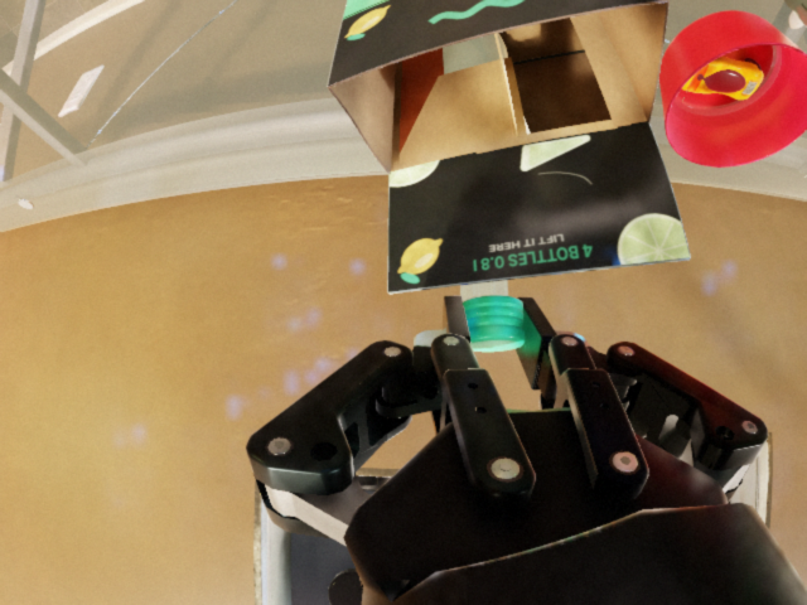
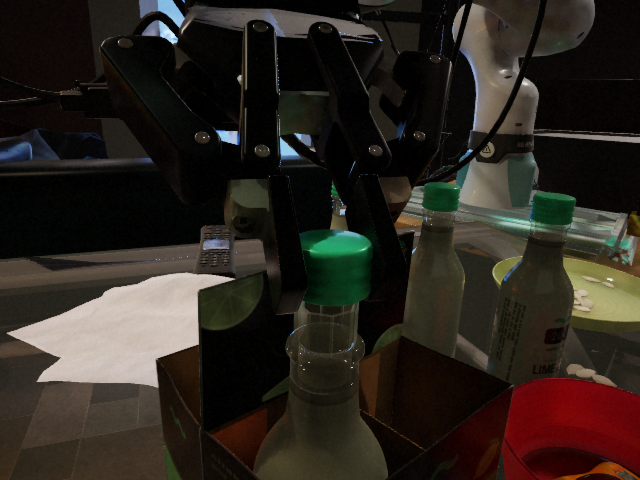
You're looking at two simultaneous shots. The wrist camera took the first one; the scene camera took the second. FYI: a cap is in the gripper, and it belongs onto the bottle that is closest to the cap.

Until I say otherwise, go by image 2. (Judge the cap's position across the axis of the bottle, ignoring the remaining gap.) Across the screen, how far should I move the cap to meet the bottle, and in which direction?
1 mm to the left

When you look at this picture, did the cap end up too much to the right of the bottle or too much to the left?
right

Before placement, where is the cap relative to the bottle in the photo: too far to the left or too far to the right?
It's too far to the right.

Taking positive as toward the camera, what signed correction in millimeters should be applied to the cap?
+4 mm

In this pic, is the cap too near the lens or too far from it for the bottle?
Too far
